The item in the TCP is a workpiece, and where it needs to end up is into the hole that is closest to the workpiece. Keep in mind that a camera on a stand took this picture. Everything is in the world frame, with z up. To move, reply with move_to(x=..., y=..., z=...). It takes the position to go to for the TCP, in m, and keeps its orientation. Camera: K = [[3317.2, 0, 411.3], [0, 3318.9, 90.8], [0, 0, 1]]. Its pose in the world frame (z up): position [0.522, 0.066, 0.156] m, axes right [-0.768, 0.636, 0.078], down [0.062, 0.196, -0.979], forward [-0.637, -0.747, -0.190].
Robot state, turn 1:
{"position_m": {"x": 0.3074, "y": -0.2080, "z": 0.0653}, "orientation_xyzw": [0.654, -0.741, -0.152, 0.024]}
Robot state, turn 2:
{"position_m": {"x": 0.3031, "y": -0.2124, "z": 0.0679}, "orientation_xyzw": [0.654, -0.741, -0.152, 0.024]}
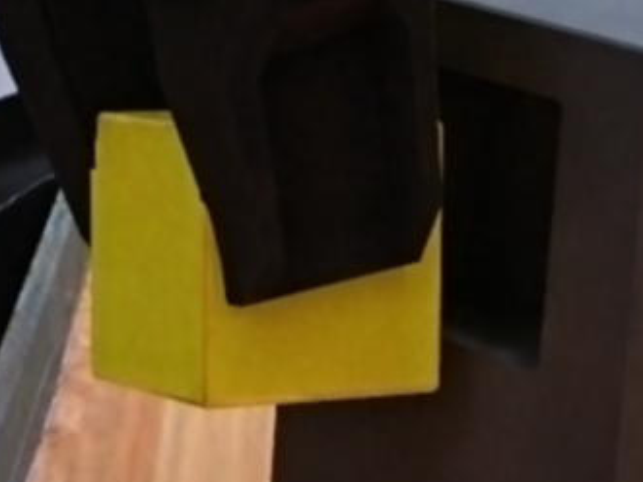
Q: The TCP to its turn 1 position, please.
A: move_to(x=0.3074, y=-0.2080, z=0.0653)

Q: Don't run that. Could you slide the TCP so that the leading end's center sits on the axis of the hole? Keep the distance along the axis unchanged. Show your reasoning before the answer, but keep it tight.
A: Now at {"x": 0.3031, "y": -0.2124, "z": 0.0679}
Move by {"x": 0.0000, "y": 0.0074, "z": 0.0052}
x: 0.3031 + 0.0000 = 0.3031
y: -0.2124 + 0.0074 = -0.2050
z: 0.0679 + 0.0052 = 0.0731
Final answer: move_to(x=0.3031, y=-0.2050, z=0.0731)
